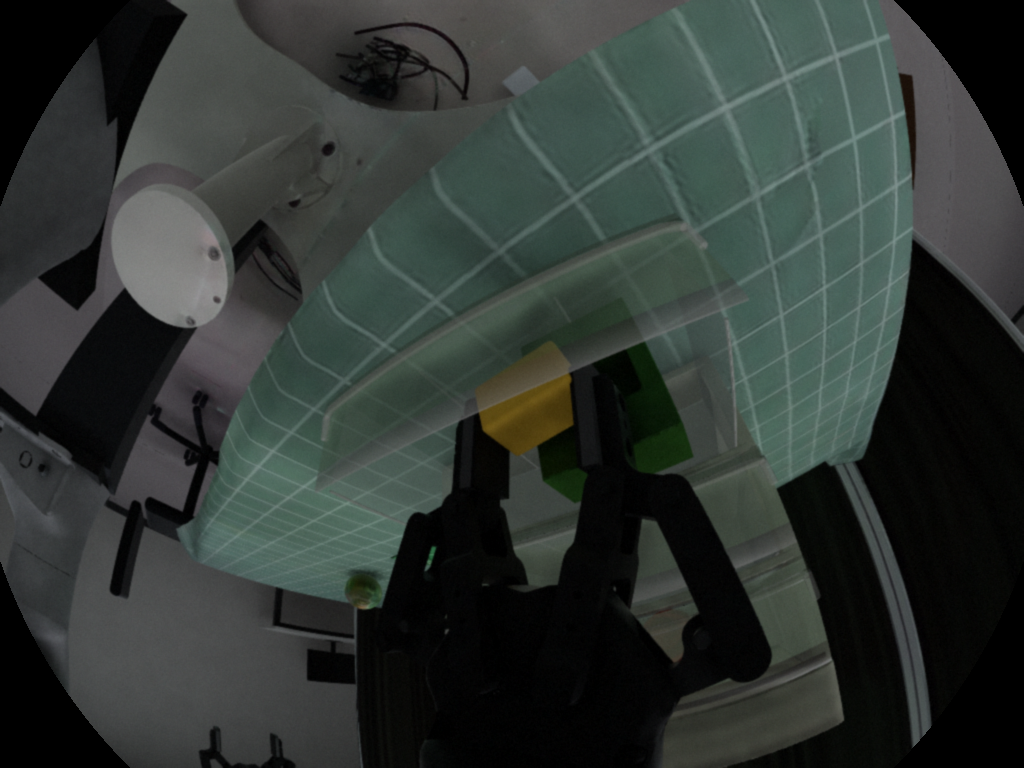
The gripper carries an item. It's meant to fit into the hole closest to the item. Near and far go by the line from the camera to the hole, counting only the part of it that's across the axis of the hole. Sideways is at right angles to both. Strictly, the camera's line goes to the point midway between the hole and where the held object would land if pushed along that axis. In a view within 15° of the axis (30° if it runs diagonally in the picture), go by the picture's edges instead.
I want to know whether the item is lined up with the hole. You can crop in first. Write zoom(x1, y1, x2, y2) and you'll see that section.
zoom(440, 300, 760, 620)
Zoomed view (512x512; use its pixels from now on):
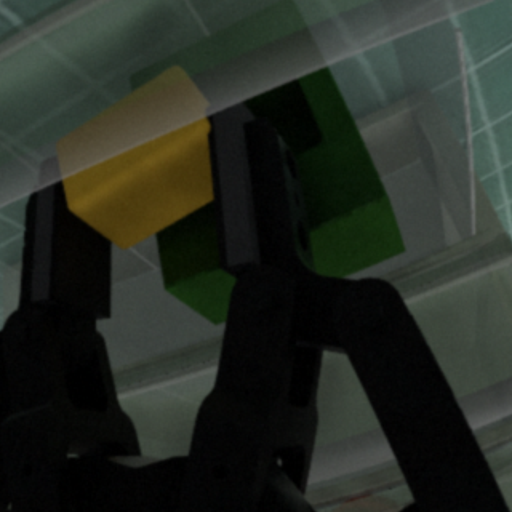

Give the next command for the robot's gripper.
Turn the item 8° clockwise, as seen from its tail end. Shift the item 21 mm right and 1 mm farther from the camera. Then guide it straight in.

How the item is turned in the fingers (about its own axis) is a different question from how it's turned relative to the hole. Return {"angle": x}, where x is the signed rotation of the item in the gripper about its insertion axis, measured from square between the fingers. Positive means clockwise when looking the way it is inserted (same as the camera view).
{"angle": -19}

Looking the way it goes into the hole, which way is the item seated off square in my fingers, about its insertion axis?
Counterclockwise

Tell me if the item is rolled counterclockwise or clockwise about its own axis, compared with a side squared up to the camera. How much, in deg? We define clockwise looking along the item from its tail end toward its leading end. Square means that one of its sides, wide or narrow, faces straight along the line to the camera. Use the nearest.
19° clockwise
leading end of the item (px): (173, 184)
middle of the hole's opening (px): (244, 137)
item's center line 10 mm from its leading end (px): (154, 164)
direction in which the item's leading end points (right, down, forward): [0.54, 0.53, 0.66]
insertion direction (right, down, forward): [0.52, 0.52, 0.67]
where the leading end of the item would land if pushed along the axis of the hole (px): (181, 192)
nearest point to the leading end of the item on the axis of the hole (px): (237, 127)
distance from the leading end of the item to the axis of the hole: 21 mm
